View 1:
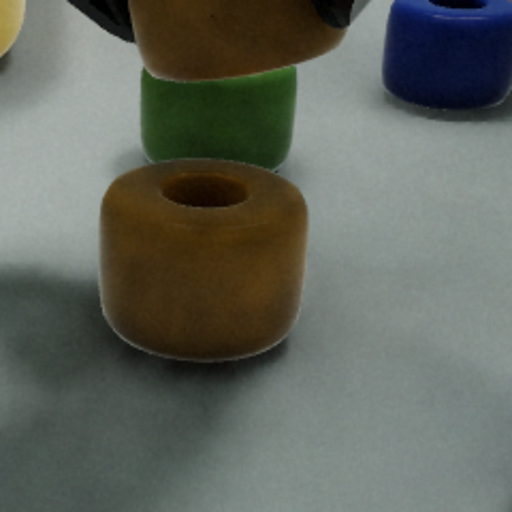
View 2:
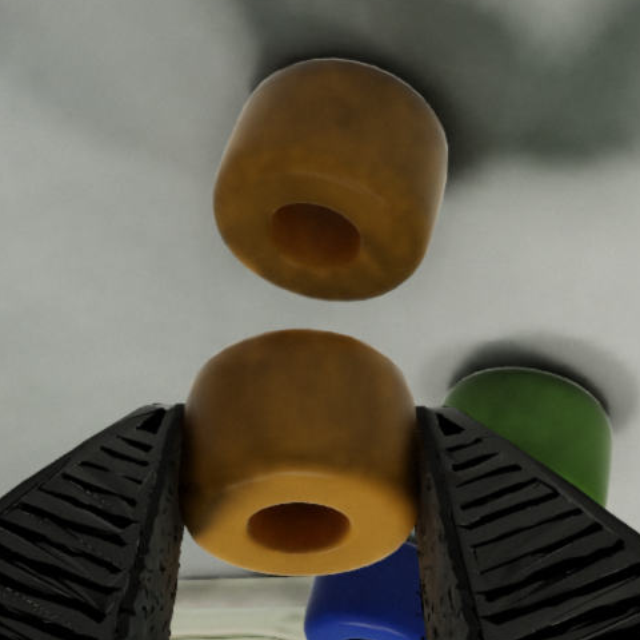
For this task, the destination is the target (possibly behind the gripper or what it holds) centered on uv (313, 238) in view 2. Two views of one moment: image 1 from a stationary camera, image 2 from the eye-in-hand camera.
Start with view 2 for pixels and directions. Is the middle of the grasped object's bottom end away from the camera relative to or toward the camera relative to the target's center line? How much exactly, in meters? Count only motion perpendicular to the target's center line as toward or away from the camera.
away, 0.0116 m

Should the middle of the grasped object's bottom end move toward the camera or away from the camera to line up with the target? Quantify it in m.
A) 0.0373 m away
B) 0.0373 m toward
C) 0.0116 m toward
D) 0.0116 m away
C

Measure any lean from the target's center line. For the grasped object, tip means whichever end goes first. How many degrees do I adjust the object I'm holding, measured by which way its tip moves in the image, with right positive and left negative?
13.3°

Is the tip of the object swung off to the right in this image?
No.
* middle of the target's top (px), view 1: x=205, y=189
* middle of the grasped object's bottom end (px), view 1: x=246, y=60
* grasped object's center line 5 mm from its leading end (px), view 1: x=240, y=21
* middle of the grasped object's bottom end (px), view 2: x=300, y=387
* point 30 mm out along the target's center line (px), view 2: x=247, y=444
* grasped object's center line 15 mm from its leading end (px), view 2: x=299, y=496
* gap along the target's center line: 0.0136 m
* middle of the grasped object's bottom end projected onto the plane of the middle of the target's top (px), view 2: x=326, y=302
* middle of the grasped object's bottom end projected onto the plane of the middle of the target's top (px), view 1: x=240, y=159
